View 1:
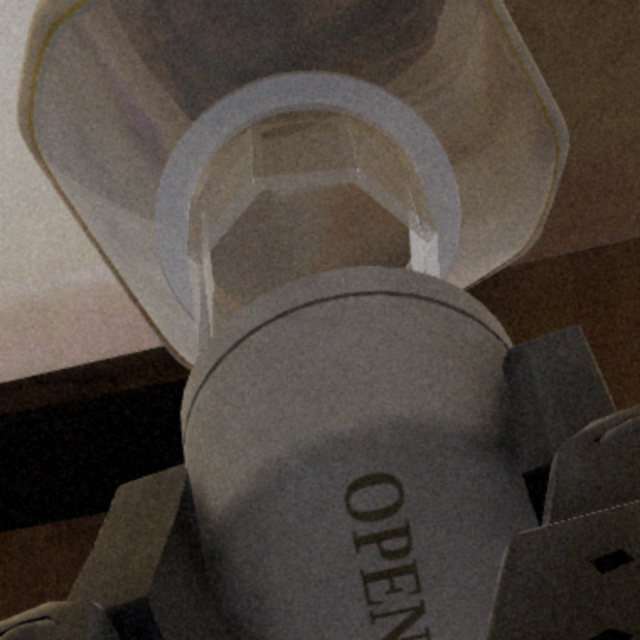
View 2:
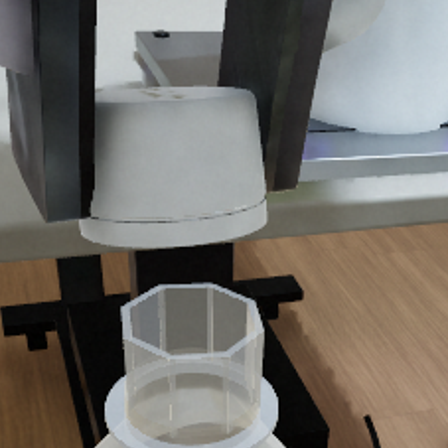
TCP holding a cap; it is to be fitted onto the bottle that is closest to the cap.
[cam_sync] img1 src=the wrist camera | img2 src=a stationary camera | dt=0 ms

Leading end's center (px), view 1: (350, 408)
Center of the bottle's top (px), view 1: (315, 293)
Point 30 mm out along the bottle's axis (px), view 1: (331, 426)
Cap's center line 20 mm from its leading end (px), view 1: (384, 557)
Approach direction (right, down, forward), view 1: [-0.03, -0.49, 0.87]
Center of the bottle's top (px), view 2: (192, 318)
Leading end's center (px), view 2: (175, 225)
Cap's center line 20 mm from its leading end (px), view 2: (162, 100)
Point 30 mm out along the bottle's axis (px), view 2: (190, 155)
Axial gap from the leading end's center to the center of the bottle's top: 16 mm
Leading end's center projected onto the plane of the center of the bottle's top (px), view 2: (177, 303)
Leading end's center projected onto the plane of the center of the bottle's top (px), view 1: (341, 341)
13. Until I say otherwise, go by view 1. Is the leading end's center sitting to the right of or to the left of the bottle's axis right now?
Right
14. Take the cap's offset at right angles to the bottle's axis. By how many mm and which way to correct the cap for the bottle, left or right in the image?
2 mm left
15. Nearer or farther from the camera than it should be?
farther
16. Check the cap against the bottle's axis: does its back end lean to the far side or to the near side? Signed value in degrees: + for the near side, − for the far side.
-13.5
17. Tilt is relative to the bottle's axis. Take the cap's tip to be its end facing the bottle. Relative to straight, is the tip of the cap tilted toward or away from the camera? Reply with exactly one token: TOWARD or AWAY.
TOWARD
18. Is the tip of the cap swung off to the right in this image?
No.
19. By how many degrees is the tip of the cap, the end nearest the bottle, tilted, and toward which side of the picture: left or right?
3.0° to the left
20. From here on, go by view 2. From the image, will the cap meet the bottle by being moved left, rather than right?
No
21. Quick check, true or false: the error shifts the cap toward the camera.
False
